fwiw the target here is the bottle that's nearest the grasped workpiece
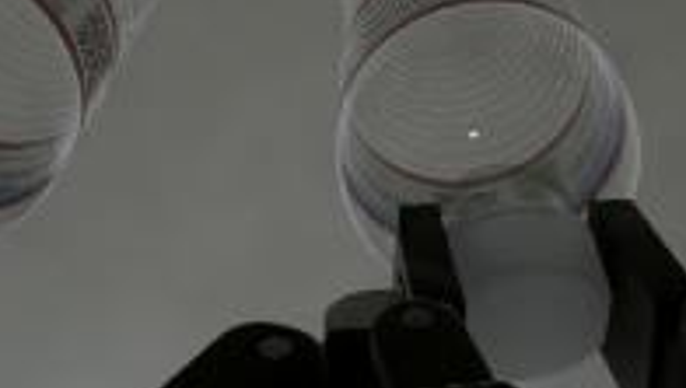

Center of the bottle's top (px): [503, 238]
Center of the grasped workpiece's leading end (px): [511, 264]
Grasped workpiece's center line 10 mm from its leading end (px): [521, 306]
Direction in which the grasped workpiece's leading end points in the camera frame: [0.00, -0.64, 0.77]
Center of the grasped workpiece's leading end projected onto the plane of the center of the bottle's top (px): [498, 216]

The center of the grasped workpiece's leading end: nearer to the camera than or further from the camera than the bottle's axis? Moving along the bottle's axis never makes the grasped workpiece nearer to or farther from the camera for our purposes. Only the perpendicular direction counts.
Nearer

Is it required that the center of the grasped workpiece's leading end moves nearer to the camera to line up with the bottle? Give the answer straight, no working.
No

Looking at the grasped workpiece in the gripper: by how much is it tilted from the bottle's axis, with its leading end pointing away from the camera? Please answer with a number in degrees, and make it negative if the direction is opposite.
-9.6
